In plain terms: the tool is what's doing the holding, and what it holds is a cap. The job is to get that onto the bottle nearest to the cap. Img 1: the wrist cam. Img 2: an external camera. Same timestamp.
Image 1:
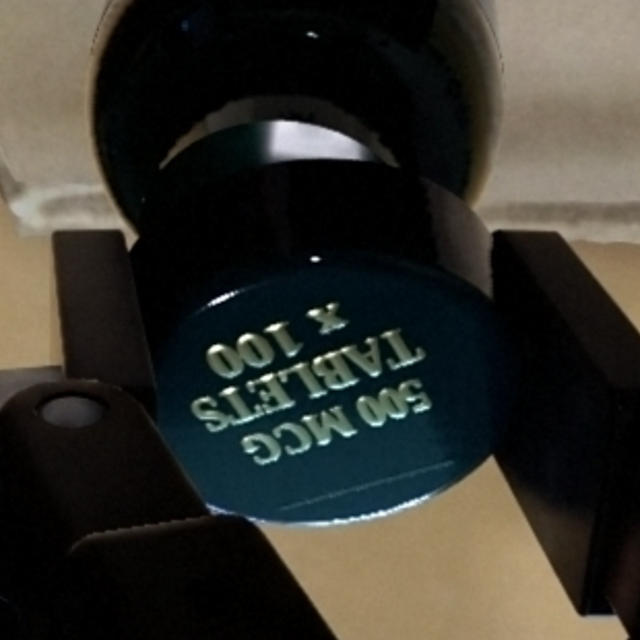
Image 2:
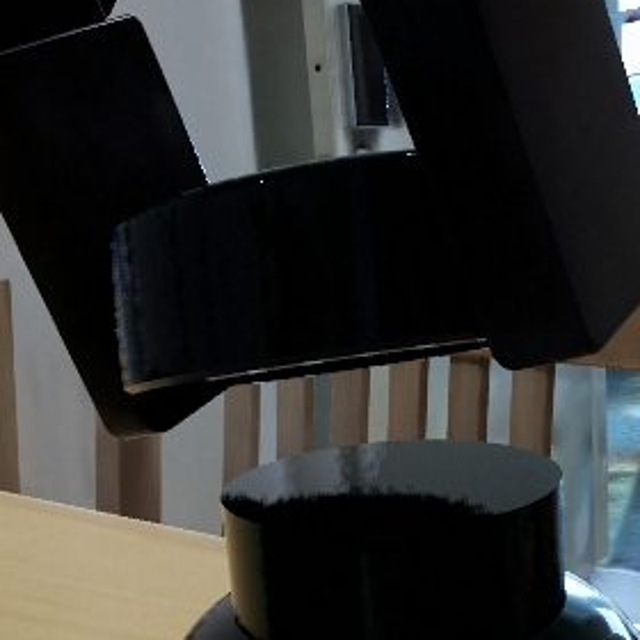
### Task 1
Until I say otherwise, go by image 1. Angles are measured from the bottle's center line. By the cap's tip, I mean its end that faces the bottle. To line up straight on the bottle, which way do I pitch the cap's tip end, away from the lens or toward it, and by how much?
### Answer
Away from the lens, 7°

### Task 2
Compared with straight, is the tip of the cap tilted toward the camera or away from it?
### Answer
The tip is tilted 7° toward the camera.

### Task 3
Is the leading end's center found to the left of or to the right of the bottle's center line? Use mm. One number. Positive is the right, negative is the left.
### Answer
3.3

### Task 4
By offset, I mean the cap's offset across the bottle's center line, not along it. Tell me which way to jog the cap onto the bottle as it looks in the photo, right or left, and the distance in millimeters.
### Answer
Left, 3.3 millimeters

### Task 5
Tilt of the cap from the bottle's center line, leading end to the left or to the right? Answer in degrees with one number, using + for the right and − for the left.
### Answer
-8

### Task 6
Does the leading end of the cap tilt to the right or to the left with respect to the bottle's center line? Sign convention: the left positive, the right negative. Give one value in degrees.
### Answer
8
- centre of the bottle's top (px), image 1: (278, 241)
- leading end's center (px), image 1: (306, 302)
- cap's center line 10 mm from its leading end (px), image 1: (316, 375)
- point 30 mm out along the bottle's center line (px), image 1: (262, 430)
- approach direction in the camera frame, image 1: [0.16, -0.55, 0.82]
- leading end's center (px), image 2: (346, 365)
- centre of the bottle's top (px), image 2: (387, 479)
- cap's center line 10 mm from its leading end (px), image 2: (331, 253)
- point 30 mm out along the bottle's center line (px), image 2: (361, 130)
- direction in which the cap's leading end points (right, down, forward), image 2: [0.14, 0.99, 0.07]
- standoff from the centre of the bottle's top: 10.3 mm
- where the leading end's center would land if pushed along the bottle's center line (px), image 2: (356, 476)
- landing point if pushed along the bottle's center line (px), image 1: (309, 242)

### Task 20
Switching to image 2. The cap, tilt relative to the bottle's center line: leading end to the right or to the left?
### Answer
right
